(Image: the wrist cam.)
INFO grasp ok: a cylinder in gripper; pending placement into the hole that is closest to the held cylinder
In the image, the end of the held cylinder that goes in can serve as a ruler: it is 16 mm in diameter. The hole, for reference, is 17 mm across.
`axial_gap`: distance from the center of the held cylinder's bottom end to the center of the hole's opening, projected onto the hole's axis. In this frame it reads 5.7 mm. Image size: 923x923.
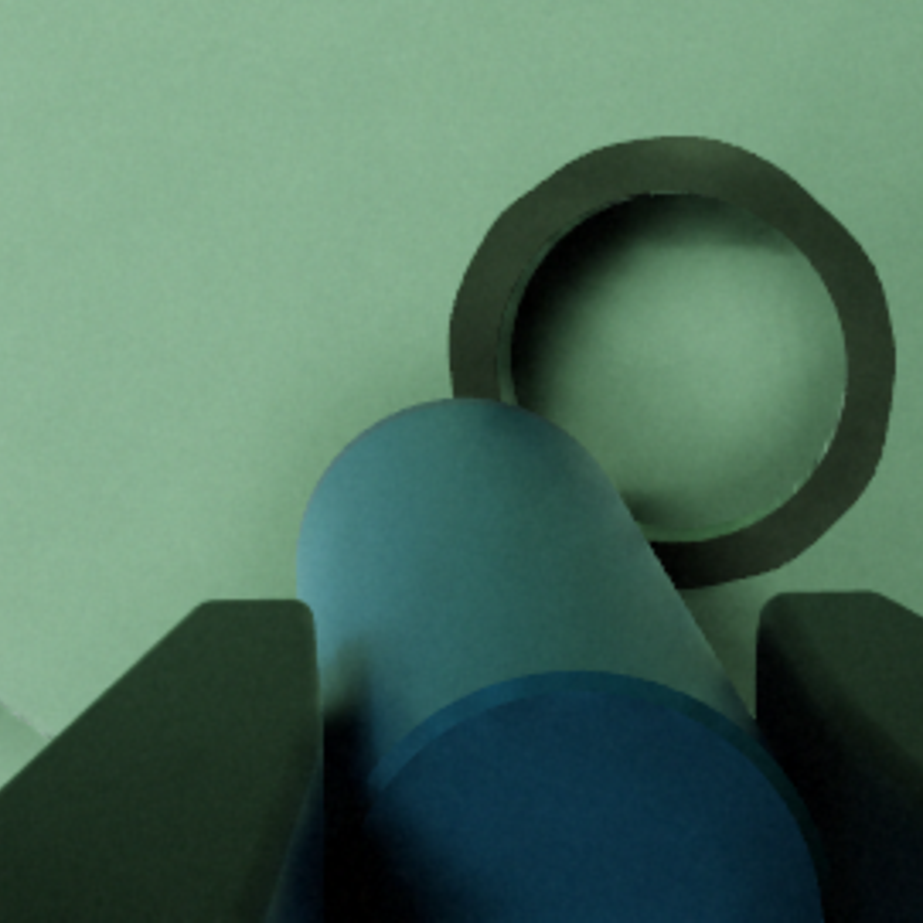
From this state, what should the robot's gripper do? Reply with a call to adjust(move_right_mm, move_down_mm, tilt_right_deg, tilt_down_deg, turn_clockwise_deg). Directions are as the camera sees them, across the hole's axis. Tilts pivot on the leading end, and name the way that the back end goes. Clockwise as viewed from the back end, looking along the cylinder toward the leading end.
adjust(9.5, -9.1, -10, -7, 0)
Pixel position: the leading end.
[464, 563]
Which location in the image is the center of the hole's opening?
[668, 366]
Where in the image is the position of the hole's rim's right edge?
[847, 368]
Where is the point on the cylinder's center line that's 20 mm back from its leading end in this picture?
[498, 674]
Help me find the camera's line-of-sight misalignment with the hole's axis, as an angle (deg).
4
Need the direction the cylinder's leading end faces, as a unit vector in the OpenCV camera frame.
[0.01, -0.01, 1.00]
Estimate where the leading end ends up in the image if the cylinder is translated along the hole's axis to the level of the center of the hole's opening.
[477, 551]
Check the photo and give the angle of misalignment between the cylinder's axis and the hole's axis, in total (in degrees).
12
